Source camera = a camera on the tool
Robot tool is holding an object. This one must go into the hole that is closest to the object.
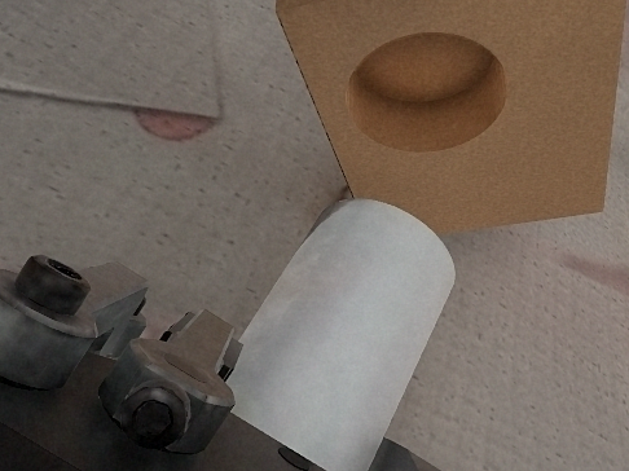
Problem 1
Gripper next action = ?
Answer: Swing the object's tail end 23.9° to the right and 8.8° away from the viewer, pivoting on its leading end. Shift the object 13.8 mm to the right and 20.8 mm toward the viewer. Then slide it straight in.
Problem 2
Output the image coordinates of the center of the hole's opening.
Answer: (426, 98)
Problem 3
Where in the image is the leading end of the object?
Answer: (384, 255)
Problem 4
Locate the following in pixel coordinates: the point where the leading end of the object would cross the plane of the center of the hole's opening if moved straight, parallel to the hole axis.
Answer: (381, 151)
